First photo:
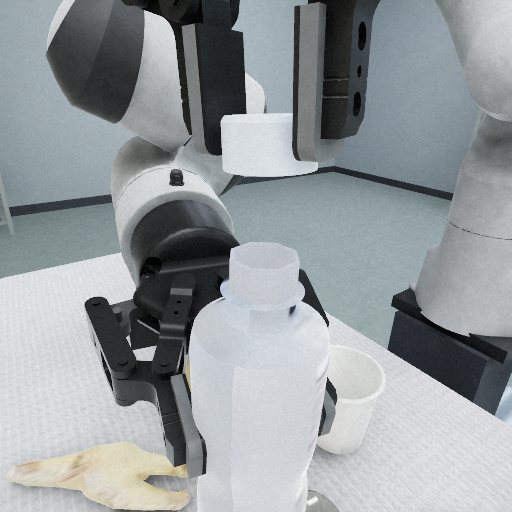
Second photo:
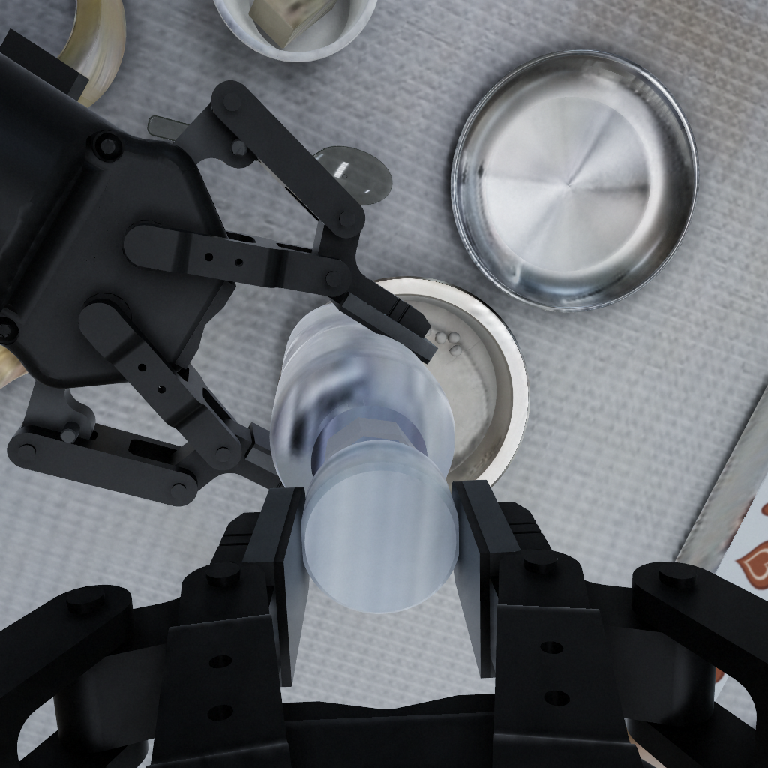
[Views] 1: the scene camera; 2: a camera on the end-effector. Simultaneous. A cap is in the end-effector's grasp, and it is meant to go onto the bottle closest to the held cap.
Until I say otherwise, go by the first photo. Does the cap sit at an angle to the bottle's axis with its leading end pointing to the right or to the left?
Right
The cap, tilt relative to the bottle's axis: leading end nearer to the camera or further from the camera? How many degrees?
Nearer, 1.8 degrees
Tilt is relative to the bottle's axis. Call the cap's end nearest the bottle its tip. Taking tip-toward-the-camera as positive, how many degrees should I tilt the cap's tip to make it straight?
-1.8 degrees
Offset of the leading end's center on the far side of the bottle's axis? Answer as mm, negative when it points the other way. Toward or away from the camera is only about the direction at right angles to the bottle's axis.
3.4
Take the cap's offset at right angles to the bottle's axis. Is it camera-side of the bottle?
No.
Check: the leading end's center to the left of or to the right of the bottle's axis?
Right
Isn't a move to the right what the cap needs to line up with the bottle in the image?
No
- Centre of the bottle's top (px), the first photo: (264, 254)
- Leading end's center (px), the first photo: (270, 168)
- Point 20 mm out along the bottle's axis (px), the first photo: (266, 200)
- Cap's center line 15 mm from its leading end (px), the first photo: (269, 120)
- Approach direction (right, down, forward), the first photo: [-0.03, 0.91, 0.41]
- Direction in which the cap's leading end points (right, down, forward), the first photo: [0.02, 0.93, 0.38]
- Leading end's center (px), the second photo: (378, 511)
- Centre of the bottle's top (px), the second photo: (373, 478)
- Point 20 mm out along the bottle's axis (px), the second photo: (380, 507)
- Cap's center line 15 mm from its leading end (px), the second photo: (380, 539)
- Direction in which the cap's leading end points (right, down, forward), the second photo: [-0.03, -0.21, 0.98]
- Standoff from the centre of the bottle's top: 30.1 mm
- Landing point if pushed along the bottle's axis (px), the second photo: (368, 466)
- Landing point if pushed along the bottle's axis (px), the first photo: (266, 251)
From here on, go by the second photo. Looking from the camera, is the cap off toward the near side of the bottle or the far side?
Near side
